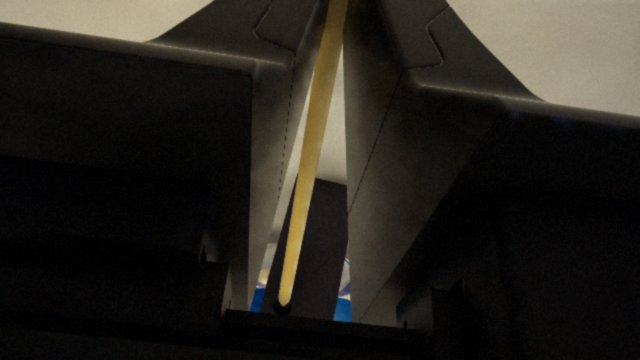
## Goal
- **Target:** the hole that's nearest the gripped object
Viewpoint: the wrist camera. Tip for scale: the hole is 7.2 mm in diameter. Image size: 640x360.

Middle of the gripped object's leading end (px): (283, 303)
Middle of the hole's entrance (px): (282, 306)
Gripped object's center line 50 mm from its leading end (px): (297, 228)
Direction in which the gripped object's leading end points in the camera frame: [-0.14, 0.65, 0.75]
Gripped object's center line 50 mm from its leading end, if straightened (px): (294, 247)
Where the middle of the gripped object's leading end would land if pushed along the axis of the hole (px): (283, 304)

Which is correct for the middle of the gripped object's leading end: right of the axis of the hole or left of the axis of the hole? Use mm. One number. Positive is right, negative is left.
0.2

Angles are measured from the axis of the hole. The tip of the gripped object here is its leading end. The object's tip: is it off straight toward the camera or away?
Toward, by 7°.

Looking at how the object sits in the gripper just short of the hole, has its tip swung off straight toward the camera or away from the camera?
Its tip has swung 7° toward the camera.
